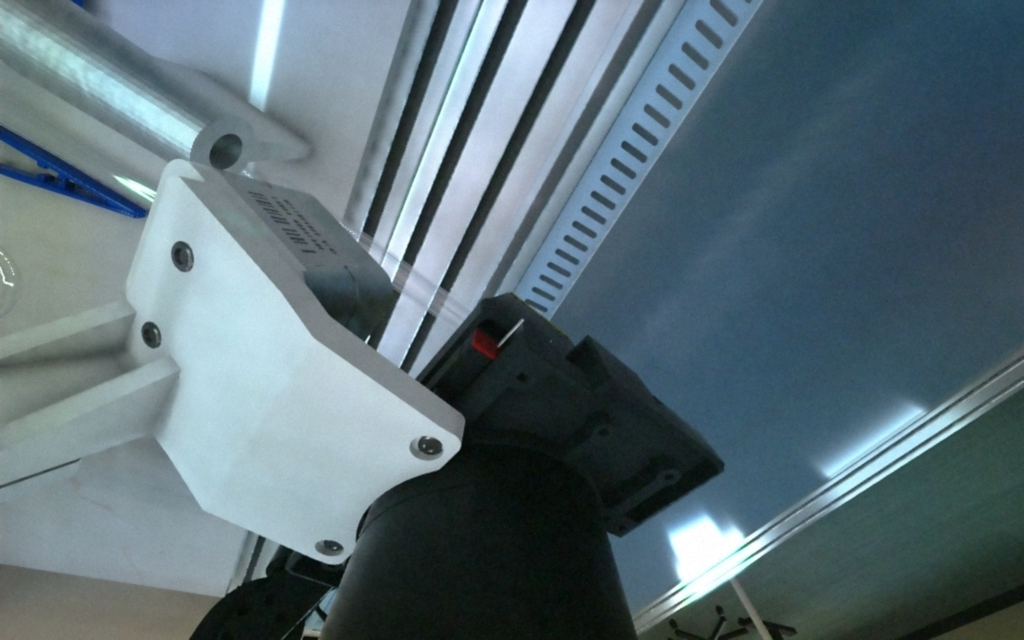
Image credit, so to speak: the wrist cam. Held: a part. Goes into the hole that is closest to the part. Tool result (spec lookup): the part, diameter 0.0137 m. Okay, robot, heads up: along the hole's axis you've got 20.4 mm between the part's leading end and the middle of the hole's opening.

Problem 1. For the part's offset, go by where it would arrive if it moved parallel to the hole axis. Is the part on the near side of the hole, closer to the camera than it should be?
Yes

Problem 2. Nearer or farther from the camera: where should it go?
farther

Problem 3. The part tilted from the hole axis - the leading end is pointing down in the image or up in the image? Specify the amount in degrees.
Up, 3.3 degrees

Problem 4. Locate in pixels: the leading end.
[274, 188]

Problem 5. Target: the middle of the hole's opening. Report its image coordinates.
[226, 152]

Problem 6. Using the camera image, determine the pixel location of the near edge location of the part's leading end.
[266, 183]

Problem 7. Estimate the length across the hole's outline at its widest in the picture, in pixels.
40 px

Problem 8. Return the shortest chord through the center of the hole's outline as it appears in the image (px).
29 px

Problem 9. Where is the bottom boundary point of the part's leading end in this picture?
[263, 201]

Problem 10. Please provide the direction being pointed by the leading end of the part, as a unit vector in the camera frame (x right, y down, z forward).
[-0.76, -0.56, -0.31]

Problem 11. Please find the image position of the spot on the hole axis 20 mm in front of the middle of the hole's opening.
[278, 185]

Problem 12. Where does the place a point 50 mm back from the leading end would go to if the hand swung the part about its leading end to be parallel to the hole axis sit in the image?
[386, 258]

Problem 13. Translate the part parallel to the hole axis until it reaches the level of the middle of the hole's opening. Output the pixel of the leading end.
[220, 154]

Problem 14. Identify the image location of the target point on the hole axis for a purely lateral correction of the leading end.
[279, 185]
